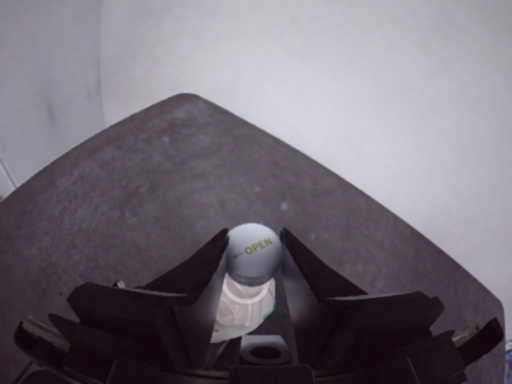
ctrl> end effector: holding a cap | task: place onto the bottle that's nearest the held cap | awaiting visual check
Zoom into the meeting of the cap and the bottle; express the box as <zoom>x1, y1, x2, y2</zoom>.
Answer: <zoom>200, 240, 300, 340</zoom>
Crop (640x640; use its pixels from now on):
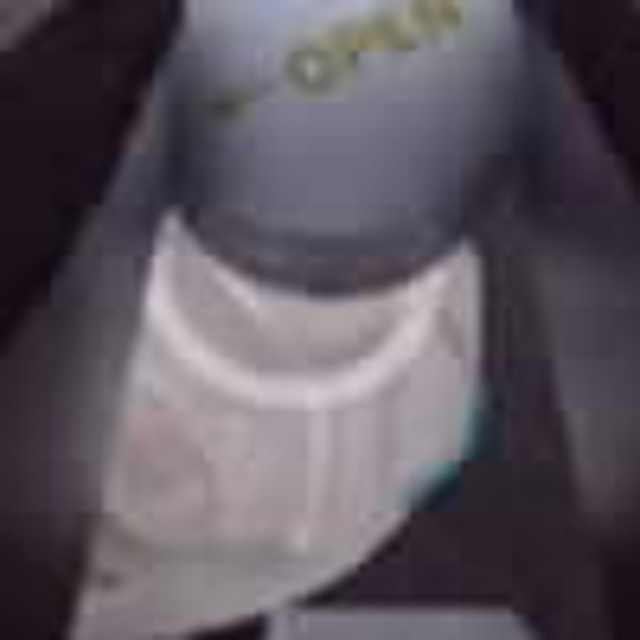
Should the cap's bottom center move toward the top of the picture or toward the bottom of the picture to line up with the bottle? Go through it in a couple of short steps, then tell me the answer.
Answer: Bottom at (328, 131), bottle at (328, 207)
Gap along the axis ≈ 11.3 mm
Pushed straight on, it lands at (295, 178)
Its miss has a component of 25.3 px toward the top of the picture
Scale that way ≈ 10.24 px/mm
Offset = 25.3 / 10.24 = 2.5 mm
Answer: down
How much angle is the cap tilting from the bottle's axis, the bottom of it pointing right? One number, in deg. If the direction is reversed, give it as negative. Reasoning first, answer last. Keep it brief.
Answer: Bottom at (328, 131)
10 mm back along its center line: (332, 81)
If it were straight, that would be at (361, 82)
The difference has a component of 29.0 px left
At about 12.51 px/mm, that's 29.0 / 12.51 = 2.3 mm
Its upper end leans asin(2.3 / 10) = 13° that way, so its bottom points right
Answer: 13
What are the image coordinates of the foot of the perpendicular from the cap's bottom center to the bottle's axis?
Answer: (364, 162)
